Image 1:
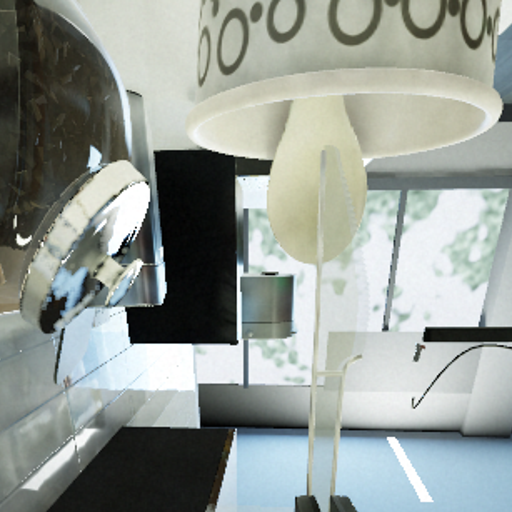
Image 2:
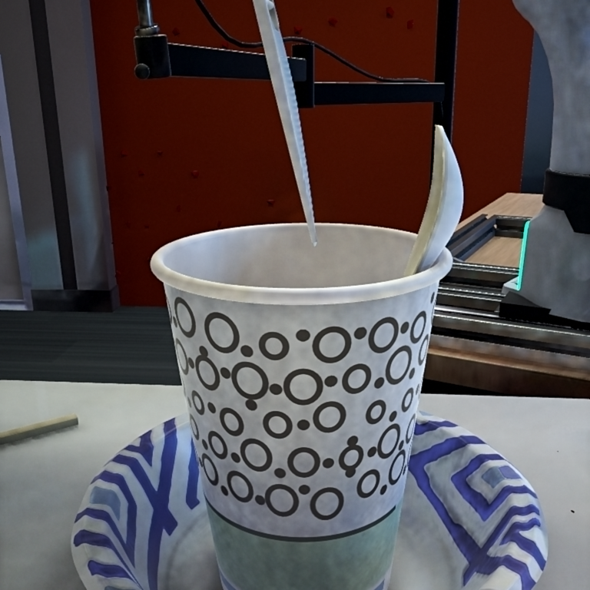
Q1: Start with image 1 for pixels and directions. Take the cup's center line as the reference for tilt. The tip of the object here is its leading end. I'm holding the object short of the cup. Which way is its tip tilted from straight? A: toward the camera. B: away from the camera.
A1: B
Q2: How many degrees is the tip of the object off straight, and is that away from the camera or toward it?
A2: 12°, away from the camera
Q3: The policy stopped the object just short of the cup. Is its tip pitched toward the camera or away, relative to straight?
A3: Its tip is pitched away from the camera.
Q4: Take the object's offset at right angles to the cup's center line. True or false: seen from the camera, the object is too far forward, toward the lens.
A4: False
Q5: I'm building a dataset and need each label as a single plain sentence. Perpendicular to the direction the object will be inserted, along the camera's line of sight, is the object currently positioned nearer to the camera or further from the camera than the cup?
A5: It is positioned further from the camera.
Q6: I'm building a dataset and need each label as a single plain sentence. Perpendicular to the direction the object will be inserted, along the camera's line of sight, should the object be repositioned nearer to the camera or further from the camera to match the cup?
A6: It should be repositioned nearer to the camera.
